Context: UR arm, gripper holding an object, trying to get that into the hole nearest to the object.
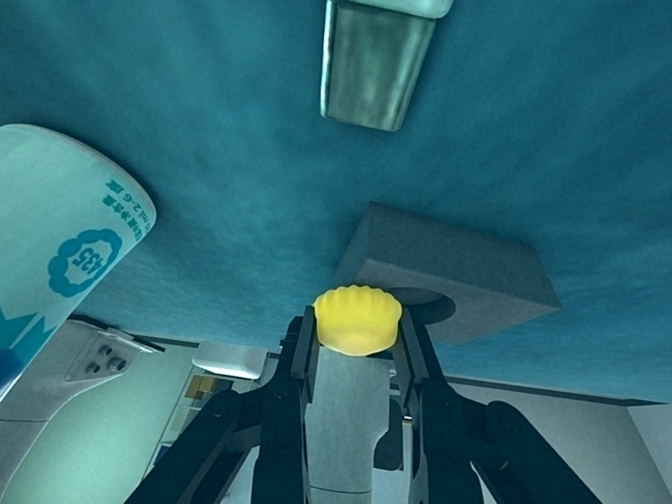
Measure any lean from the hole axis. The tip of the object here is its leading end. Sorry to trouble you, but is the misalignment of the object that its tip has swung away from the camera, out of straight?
Yes
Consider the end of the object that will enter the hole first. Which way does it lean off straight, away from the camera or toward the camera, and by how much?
Away from the camera, 5°
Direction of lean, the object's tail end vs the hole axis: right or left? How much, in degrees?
Right, 6°
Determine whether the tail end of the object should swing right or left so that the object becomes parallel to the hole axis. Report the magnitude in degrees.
Left, 6°
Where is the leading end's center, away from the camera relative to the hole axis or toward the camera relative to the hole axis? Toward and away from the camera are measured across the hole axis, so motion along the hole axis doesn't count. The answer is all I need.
Toward
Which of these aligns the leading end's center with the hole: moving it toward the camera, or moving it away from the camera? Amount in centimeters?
Away, 0.50 cm
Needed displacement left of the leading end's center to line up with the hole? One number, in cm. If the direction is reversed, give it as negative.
-2.57
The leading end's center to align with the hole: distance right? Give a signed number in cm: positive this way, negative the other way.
2.57
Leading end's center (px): (355, 307)
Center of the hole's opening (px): (405, 309)
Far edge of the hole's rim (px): (401, 325)
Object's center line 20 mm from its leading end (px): (356, 345)
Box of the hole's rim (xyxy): [359, 287, 456, 325]
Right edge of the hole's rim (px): (455, 312)
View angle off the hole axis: 66°
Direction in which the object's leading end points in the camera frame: [0.05, -0.74, 0.67]
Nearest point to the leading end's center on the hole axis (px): (405, 314)
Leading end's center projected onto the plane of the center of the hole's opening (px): (356, 302)
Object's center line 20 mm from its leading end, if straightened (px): (352, 346)
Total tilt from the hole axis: 7°
